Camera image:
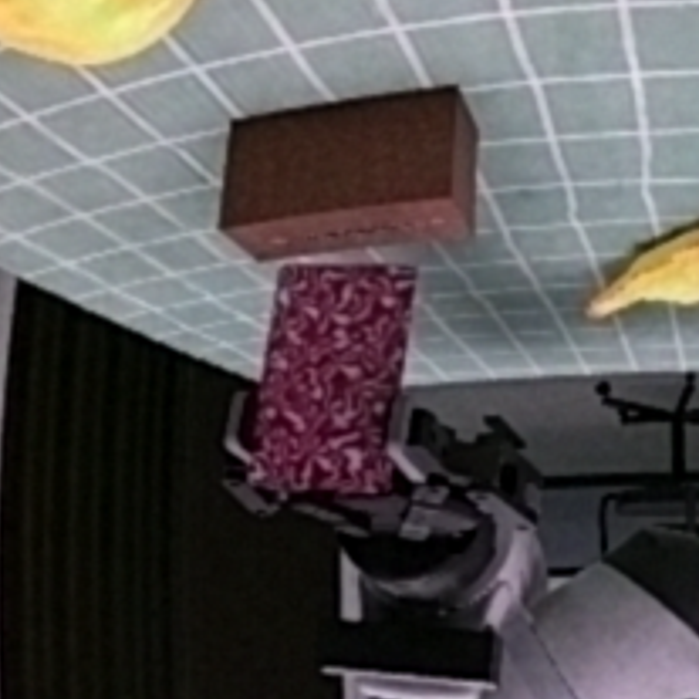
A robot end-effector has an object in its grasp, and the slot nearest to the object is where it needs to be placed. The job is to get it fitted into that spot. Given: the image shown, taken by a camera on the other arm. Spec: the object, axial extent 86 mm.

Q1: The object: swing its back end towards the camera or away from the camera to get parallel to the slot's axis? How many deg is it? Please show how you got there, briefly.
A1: If it were straight, the object would be seen about 69° from end-on
It's seen about 72° from end-on
Its back end leans 72 - 69 = 3° away from the camera, so its leading end points towards the camera
Final answer: Towards, 3°

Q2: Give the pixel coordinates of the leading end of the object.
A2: [348, 262]

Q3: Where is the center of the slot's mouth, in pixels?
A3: [356, 232]

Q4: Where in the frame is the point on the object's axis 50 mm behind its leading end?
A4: [328, 391]

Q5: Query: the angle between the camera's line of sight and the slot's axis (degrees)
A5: 67°

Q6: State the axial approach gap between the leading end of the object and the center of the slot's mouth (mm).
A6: 15.6 mm

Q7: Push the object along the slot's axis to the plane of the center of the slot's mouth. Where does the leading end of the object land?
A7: [350, 224]
